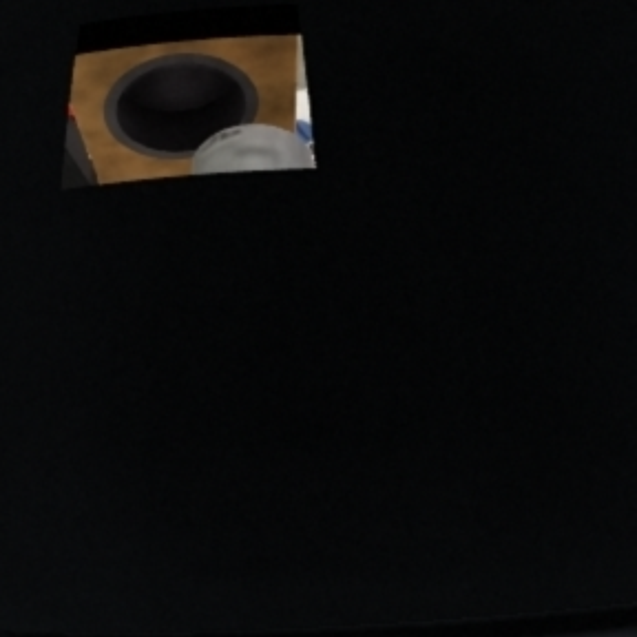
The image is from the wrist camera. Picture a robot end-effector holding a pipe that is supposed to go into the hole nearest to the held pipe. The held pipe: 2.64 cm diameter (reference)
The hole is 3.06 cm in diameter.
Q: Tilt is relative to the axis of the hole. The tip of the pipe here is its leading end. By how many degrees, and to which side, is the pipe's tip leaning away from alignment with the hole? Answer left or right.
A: 4.6 degrees, right
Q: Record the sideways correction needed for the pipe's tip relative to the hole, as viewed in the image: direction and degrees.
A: Left, 4.6°
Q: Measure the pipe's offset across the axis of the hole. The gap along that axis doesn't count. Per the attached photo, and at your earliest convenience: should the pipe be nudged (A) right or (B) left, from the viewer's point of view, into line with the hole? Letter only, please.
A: B
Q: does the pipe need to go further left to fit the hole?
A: yes
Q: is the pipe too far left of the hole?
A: no
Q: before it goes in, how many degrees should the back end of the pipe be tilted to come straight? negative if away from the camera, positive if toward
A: -4.7°
